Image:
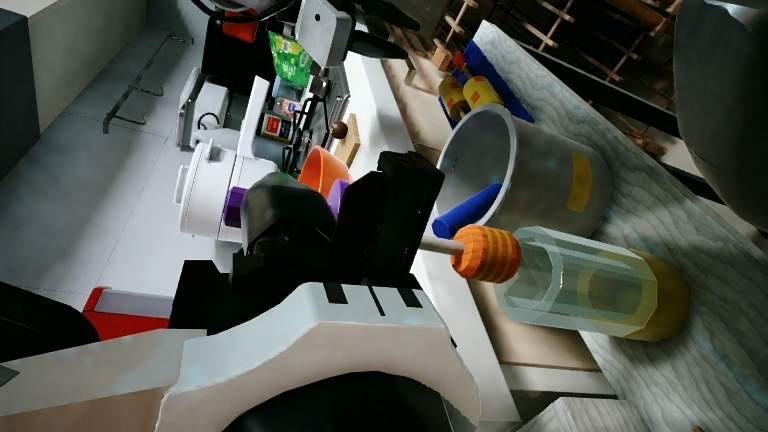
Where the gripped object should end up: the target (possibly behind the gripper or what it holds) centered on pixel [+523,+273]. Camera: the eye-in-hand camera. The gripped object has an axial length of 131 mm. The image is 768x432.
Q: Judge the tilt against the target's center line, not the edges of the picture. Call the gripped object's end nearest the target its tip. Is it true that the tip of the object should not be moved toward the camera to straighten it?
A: Yes
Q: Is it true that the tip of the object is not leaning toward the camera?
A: No
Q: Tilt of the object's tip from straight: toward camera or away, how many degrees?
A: Toward, 5.5°
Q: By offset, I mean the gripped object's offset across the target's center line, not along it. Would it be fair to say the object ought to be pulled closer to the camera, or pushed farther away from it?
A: pulled
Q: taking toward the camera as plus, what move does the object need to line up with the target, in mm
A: +5.6 mm
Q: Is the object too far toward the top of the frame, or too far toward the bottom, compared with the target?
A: Too far toward the top
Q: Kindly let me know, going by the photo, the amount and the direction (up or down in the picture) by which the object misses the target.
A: Up, 5.6 mm
